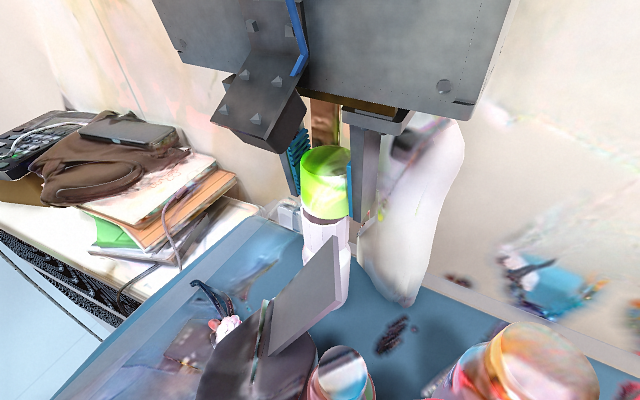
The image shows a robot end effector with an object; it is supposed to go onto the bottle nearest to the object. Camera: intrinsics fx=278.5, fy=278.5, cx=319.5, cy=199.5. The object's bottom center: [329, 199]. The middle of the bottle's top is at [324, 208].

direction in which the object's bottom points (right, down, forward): [0.03, 0.75, 0.66]

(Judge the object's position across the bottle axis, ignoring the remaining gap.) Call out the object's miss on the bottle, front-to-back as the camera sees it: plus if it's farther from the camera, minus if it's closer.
+7 mm

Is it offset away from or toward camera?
Away
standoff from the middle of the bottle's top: 2 mm
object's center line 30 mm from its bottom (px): [329, 164]
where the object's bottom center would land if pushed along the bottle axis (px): [329, 202]
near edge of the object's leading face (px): [330, 220]
